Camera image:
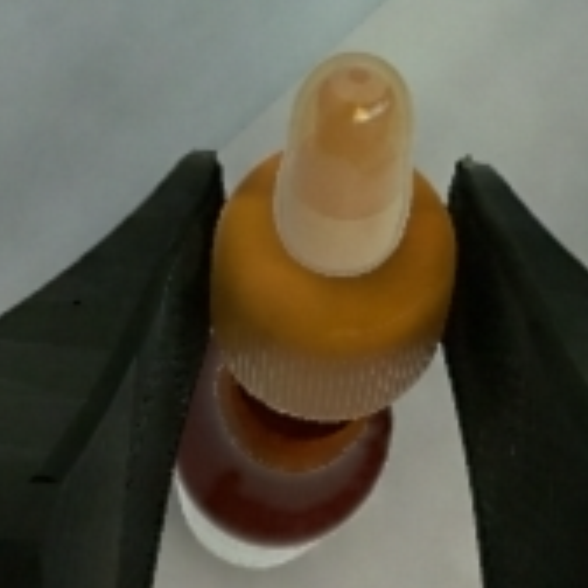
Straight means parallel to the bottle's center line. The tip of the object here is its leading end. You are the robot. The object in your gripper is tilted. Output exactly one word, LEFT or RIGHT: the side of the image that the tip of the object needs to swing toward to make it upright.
LEFT
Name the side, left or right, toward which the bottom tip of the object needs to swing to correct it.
left
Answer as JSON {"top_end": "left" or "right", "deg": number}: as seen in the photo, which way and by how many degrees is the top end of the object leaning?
{"top_end": "left", "deg": 4}
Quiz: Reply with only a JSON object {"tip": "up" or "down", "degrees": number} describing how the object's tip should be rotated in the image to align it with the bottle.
{"tip": "up", "degrees": 9}
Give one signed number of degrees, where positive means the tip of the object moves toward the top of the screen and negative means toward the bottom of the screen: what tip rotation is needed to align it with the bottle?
9
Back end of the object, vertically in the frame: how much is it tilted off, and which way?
9°, up
